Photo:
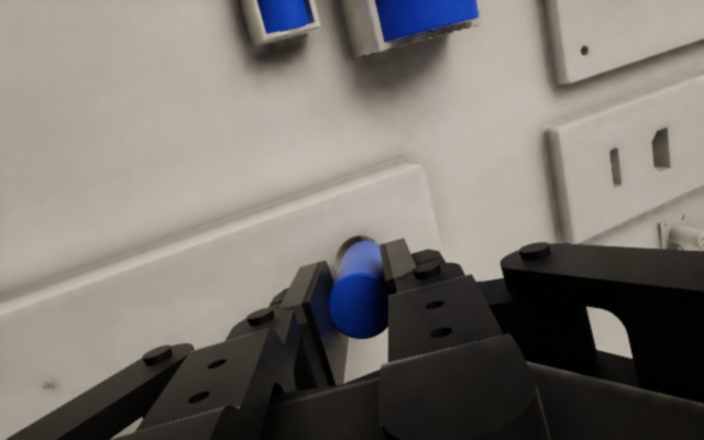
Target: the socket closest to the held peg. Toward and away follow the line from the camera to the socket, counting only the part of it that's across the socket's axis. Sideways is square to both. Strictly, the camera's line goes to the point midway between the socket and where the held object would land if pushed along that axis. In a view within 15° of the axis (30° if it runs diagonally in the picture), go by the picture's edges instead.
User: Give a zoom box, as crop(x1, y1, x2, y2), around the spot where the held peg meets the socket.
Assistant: crop(300, 160, 580, 440)
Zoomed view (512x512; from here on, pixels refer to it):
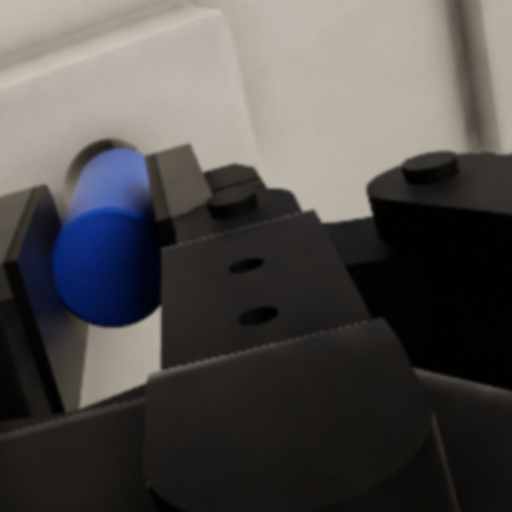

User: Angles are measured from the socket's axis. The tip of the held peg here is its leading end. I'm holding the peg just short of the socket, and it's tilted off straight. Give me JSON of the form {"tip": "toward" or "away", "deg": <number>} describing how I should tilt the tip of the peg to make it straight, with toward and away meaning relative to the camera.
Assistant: {"tip": "toward", "deg": 25}

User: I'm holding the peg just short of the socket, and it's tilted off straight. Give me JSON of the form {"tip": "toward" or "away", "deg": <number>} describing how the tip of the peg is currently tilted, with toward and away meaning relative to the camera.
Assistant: {"tip": "away", "deg": 25}

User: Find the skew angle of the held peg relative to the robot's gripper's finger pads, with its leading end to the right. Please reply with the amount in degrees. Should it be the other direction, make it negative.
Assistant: 1
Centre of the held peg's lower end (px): [121, 192]
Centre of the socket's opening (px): [107, 185]
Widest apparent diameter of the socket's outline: 93 px
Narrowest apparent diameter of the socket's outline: 81 px
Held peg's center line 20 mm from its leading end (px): [118, 217]
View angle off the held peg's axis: 11°
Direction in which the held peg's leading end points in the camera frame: [0.05, -0.12, 0.99]
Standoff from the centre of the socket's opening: 6.4 mm
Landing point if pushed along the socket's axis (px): [106, 183]
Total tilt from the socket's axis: 27°
